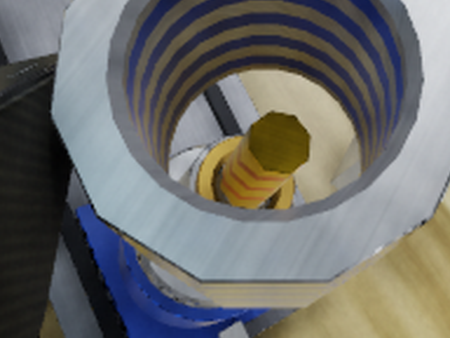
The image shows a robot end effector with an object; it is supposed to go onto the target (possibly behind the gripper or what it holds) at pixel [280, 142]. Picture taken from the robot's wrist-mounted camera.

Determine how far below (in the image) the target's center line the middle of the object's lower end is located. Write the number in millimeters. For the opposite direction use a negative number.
5.3

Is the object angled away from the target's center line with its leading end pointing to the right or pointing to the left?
Right

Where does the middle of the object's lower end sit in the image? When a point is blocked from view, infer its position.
[264, 160]

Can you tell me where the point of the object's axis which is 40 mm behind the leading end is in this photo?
[265, 73]

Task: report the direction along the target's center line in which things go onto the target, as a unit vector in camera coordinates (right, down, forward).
[-0.23, 0.43, 0.88]

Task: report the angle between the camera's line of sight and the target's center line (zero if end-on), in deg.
21°

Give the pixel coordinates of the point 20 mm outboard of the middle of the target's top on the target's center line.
[311, 106]

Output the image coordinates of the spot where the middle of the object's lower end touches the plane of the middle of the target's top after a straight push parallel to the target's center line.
[256, 170]

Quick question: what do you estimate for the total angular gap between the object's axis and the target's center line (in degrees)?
13°
